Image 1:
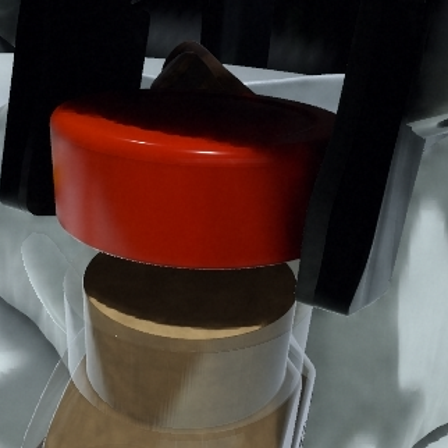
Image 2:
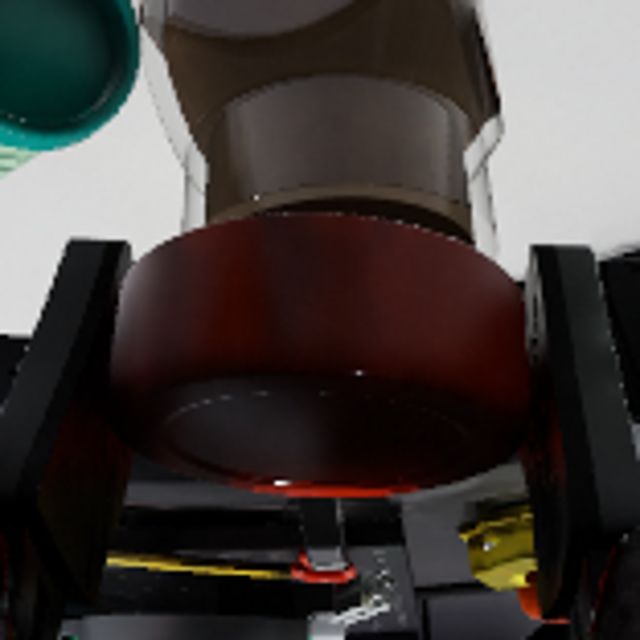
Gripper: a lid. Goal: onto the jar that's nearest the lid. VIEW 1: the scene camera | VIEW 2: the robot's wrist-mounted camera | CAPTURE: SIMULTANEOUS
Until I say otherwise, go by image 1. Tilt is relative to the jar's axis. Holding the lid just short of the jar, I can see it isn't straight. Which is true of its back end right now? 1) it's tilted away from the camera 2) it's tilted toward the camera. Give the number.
1
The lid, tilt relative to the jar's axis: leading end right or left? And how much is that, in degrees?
2° right
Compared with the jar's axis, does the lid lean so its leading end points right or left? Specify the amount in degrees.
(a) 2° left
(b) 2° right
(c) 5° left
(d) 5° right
b
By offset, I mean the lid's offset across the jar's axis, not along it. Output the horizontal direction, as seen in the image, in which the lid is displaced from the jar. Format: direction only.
right
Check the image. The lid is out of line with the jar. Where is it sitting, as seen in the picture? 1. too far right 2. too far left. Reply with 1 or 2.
1
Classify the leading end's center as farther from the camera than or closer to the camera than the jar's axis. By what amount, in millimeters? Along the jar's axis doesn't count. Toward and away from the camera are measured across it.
5.9 mm farther
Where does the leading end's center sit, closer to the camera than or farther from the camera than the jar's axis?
Farther
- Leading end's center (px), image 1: (206, 208)
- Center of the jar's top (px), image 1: (193, 274)
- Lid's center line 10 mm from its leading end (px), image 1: (208, 146)
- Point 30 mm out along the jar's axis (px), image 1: (205, 79)
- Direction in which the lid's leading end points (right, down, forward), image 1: [-0.08, 0.91, 0.41]
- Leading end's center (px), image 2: (321, 316)
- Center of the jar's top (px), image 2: (339, 268)
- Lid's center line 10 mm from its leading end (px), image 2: (317, 401)
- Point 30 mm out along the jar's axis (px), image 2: (349, 514)
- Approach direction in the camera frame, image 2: [-0.03, -0.83, 0.55]
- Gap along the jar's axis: 8.8 mm
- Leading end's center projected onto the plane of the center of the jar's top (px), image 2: (319, 247)
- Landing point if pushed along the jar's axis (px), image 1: (203, 256)
